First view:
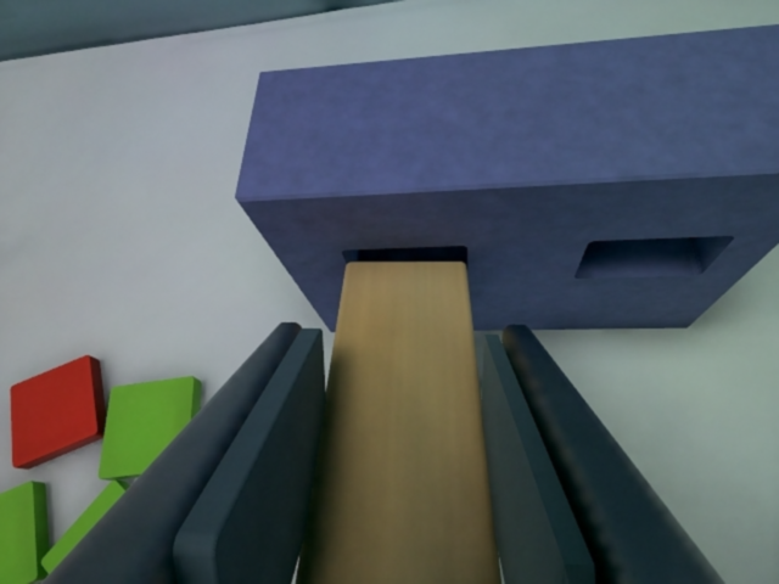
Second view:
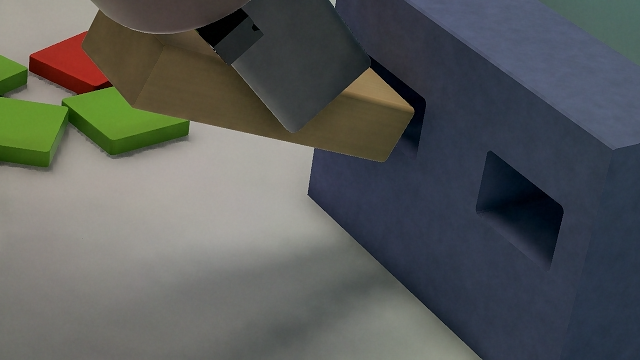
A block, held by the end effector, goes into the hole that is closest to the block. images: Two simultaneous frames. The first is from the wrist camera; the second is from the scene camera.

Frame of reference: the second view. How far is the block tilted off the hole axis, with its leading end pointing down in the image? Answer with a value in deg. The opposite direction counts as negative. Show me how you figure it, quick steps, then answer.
Leading end at [372, 109]
50 mm back along its center line: [213, 69]
If it were straight, that would be at [183, 144]
The difference has a component of 67.1 px up in the image
At about 4.66 px/mm, that's 67.1 / 4.66 = 14.4 mm
Its back end leans asin(14.4 / 50) = 17° that way, so its leading end points down in the image
Final answer: +17
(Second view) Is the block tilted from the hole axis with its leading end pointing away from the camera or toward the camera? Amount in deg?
away, 15°
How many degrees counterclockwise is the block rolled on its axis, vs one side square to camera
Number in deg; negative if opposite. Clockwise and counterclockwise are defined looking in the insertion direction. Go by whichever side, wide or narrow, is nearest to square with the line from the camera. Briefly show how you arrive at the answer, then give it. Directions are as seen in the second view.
Across its leading end, its midline runs from [356, 136] to [388, 82]
Square to the camera, that would run from [364, 140] to [380, 78]
So it's rolled about 22° clockwise
Final answer: -22
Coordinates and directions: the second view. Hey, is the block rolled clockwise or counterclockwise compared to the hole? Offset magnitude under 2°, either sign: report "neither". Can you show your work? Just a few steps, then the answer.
Across its leading end, its midline runs from [356, 136] to [388, 82]
Matched to the hole, that would run from [358, 137] to [386, 81]
So it's rolled about 5° clockwise
Final answer: clockwise
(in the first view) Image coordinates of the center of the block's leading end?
[406, 286]
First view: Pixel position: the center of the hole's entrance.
[407, 266]
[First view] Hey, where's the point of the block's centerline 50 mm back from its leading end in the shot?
[400, 522]
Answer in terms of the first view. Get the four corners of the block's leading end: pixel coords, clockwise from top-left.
[345, 259], [466, 259], [462, 311], [352, 311]
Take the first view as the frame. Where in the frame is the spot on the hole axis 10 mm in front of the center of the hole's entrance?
[406, 309]
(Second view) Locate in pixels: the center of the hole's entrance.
[389, 106]
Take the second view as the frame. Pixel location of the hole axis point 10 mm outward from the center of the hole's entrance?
[354, 112]
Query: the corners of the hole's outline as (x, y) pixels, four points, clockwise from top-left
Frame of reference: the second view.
[364, 51], [427, 100], [415, 162], [354, 111]
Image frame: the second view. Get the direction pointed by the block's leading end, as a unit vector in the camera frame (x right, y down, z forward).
[0.70, 0.14, 0.70]
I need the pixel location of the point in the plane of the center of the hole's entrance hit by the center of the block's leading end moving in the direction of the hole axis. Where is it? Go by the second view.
[388, 106]
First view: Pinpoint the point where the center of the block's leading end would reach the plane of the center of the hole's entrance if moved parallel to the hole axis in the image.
[406, 267]
